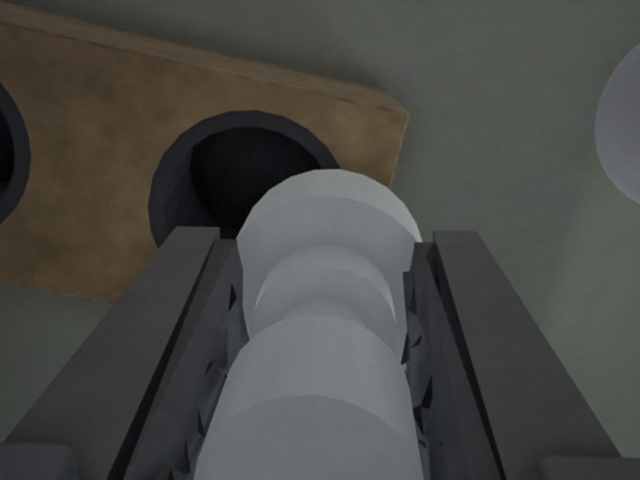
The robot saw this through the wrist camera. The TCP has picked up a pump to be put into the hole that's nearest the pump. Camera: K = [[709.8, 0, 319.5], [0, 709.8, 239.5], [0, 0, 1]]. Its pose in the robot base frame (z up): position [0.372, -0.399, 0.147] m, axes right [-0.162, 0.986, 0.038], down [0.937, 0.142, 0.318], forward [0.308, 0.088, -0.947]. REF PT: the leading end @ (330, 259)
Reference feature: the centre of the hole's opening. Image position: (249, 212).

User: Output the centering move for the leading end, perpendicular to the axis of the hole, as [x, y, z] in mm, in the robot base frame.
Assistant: [0.6, -11.9, 0.0]
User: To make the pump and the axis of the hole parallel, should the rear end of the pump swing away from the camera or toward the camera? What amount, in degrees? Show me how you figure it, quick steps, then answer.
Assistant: Leading end at (330, 259)
30 mm back along its center line: (317, 369)
If it were straight, that would be at (346, 368)
The difference has a component of 2.7 px away from the camera
At about 9.41 px/mm, that's 2.7 / 9.41 = 0.3 mm
Its rear end leans asin(0.3 / 30) = 1° that way, so its leading end points toward the camera
=> 1 degree toward
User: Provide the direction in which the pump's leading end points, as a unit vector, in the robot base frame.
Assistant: [-0.02, 0.09, -1.00]
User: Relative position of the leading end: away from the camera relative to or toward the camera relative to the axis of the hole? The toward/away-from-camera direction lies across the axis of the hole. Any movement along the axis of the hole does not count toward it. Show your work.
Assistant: Leading end at (330, 259), hole at (249, 212)
Gap along the axis ≈ 18.3 mm
Pushed straight in, it lands at (324, 219)
Its miss has a component of 5.8 px away from the camera
Scale that way ≈ 6.05 px/mm
Offset = 5.8 / 6.05 = 1.0 mm
=> away
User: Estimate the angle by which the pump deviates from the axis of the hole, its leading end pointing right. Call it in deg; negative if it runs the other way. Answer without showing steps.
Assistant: 5
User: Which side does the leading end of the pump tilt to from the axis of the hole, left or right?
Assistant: right
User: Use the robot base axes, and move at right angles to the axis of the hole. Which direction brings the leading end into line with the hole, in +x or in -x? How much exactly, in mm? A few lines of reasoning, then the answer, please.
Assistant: Move right ≈ -11.9 mm, along [-0.13, 0.99, 0.00]
Move away from the camera ≈ -1.0 mm, along [0.99, 0.13, 0.00]
x: -11.9 × -0.13 + -1.0 × 0.99 = 0.6 mm
=> 0.6 mm +x
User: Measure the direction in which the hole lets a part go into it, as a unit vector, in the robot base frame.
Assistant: [0.00, 0.00, -1.00]
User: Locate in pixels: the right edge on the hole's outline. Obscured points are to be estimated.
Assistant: (335, 214)
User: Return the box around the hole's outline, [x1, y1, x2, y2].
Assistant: [163, 126, 333, 291]
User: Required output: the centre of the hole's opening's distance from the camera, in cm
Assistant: 11.3 cm
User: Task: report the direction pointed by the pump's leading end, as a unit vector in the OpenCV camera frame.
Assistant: [0.05, -0.32, 0.94]
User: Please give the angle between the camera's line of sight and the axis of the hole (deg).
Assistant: 17
